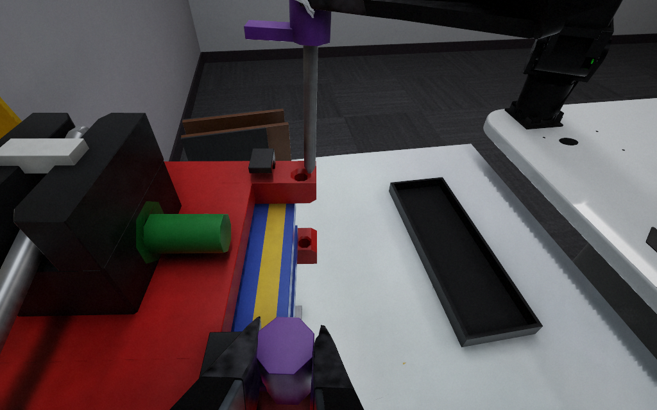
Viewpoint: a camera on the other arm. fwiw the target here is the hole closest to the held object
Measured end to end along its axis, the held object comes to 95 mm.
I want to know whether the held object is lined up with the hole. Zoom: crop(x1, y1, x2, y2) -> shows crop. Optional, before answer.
crop(250, 120, 350, 220)
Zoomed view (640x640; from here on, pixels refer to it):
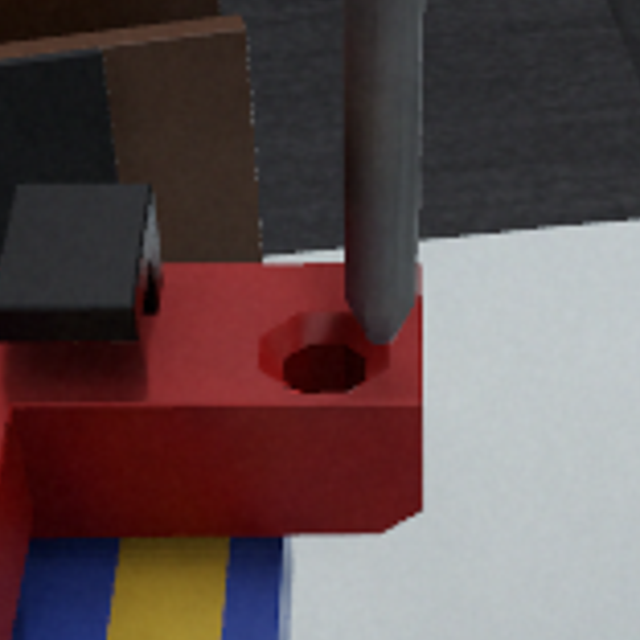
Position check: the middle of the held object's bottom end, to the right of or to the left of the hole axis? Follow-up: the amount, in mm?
5.0 mm right
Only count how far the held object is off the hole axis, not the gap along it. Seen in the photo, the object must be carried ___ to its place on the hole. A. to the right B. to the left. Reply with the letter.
B
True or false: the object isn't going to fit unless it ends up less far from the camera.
False
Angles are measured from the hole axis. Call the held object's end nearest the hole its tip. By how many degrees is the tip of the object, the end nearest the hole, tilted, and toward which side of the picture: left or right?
2° to the left
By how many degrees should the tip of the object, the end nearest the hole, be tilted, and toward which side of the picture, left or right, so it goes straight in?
2° to the right
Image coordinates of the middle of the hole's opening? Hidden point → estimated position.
[323, 352]
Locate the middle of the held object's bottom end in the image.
[380, 339]
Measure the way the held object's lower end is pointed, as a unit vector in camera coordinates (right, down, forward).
[-0.04, 0.73, 0.68]
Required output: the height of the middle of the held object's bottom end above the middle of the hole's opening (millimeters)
3.0
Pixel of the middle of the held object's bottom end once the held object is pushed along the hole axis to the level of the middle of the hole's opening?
[381, 366]
